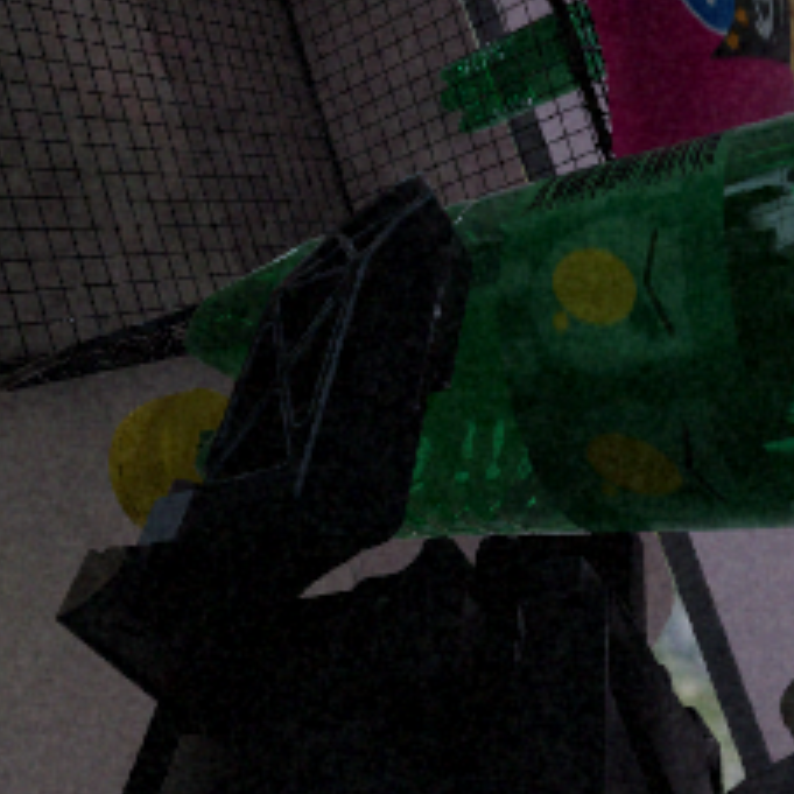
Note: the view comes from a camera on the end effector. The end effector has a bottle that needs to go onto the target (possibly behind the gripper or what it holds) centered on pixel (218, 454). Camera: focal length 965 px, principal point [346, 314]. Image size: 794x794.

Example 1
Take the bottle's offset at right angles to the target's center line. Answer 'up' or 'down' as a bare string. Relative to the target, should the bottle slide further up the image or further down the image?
down

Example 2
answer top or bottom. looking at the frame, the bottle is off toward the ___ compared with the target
top

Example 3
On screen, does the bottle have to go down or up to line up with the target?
Down

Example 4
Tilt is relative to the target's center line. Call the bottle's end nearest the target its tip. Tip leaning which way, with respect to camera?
Away from the camera.

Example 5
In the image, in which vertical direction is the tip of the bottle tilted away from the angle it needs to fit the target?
Up

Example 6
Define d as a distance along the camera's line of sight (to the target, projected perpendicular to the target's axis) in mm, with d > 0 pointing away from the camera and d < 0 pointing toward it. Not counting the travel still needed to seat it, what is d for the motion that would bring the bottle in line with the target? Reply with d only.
-4.7
